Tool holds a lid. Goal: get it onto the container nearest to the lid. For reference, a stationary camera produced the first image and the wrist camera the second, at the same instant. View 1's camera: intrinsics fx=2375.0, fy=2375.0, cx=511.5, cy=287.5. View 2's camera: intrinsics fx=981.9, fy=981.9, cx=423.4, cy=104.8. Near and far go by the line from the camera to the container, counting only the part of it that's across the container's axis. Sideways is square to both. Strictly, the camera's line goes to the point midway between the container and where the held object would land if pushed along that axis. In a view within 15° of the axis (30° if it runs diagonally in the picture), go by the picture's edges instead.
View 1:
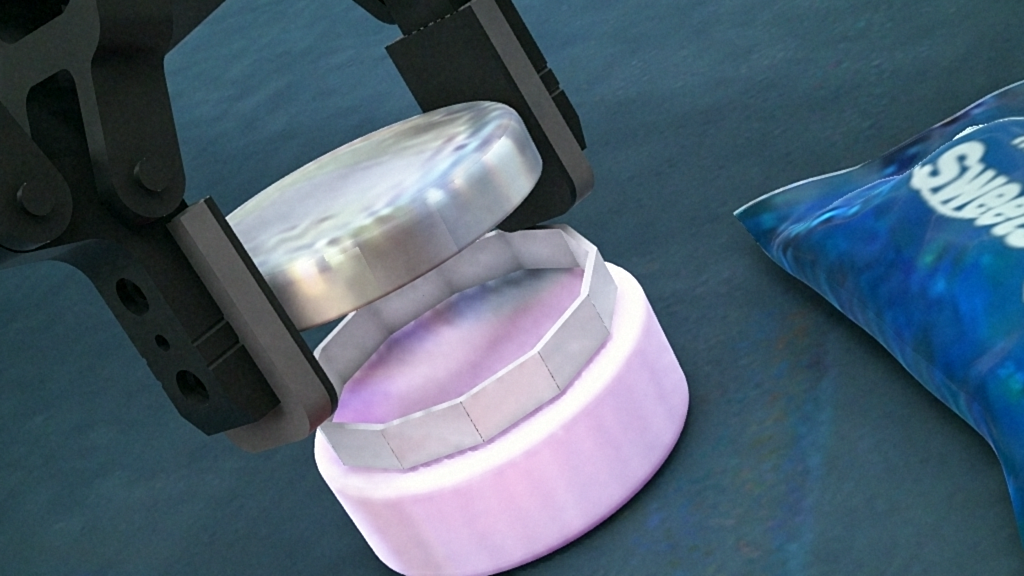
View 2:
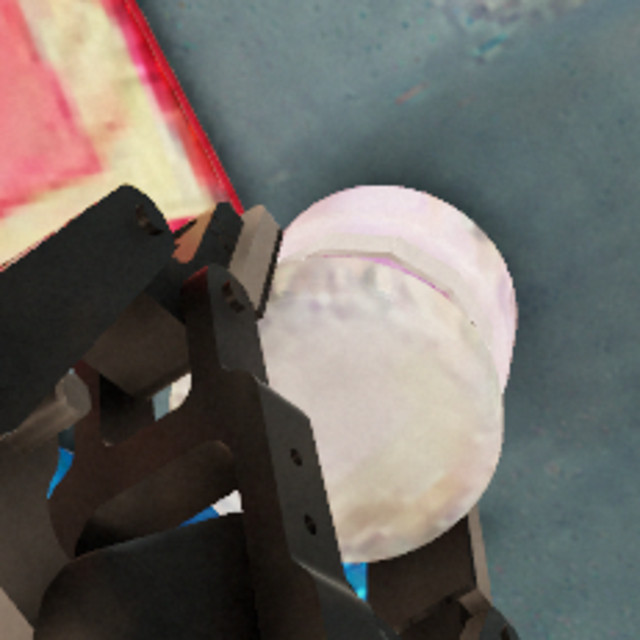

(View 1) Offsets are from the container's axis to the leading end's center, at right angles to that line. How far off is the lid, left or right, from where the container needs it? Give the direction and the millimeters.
4 mm left
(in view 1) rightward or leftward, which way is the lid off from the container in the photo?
leftward
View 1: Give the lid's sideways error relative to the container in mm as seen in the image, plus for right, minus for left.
-4 mm
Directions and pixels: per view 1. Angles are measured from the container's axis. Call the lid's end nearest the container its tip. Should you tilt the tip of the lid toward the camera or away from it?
away
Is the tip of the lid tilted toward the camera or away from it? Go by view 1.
toward
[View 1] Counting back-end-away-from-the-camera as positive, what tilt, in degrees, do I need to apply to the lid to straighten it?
-8 degrees
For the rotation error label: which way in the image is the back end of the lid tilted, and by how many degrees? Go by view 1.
Right, 2°
